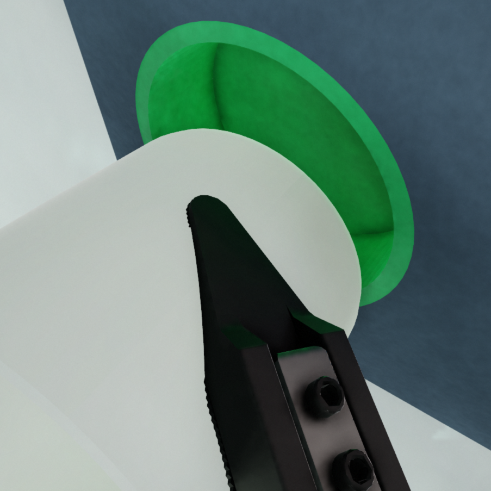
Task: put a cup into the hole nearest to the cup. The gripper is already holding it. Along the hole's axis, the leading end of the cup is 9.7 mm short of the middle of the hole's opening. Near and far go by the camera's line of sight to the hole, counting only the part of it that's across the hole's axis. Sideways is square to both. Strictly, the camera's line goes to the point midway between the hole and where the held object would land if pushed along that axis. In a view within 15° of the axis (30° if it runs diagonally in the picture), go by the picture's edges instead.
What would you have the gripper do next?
Tilt the cup's tail end 12.7° farther from the camera, pivoting on its leading end. Shift the cup 9.0 mm up in the image and 15.8 mm closer to the camera. Then push it straight in.
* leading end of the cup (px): (237, 250)
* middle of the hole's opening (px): (257, 184)
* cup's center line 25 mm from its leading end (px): (185, 305)
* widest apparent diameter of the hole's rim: 303 px
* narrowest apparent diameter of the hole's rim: 179 px
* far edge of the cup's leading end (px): (182, 301)
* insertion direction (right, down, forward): [0.59, -0.59, 0.55]
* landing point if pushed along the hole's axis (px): (257, 229)
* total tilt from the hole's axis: 12.7°
